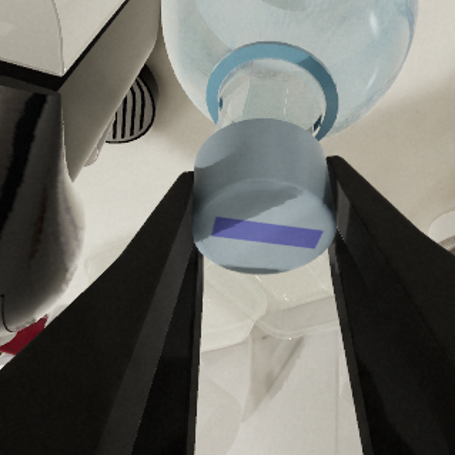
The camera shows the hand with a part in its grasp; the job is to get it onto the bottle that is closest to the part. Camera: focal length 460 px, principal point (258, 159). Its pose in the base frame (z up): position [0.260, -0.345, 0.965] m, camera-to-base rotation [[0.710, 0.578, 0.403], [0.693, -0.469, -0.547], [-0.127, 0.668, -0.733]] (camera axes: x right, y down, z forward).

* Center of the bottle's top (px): (262, 154)
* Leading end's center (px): (260, 171)
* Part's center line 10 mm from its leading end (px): (262, 206)
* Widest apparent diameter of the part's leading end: 133 px
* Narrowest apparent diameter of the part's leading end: 97 px
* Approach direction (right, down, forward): [0.13, -0.67, 0.73]
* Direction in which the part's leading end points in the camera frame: [-0.04, -0.66, 0.75]
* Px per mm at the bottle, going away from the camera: 3.4
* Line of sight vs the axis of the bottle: 42°
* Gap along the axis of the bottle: 3.3 mm
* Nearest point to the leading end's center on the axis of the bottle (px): (260, 165)
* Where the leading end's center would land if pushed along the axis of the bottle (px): (262, 161)
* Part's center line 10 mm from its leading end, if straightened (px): (254, 206)
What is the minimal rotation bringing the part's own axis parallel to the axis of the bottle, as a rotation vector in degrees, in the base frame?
[7, -6, 0]
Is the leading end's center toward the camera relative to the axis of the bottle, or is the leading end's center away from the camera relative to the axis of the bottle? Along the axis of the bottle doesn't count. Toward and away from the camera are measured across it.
Away
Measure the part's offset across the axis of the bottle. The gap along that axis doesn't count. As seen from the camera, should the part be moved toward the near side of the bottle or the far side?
near
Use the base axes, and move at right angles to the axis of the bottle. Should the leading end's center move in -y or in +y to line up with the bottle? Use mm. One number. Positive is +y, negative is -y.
+1.3
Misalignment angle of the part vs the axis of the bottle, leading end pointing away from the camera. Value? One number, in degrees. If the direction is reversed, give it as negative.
+2
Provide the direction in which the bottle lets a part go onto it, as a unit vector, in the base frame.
[0.00, 0.00, -1.00]
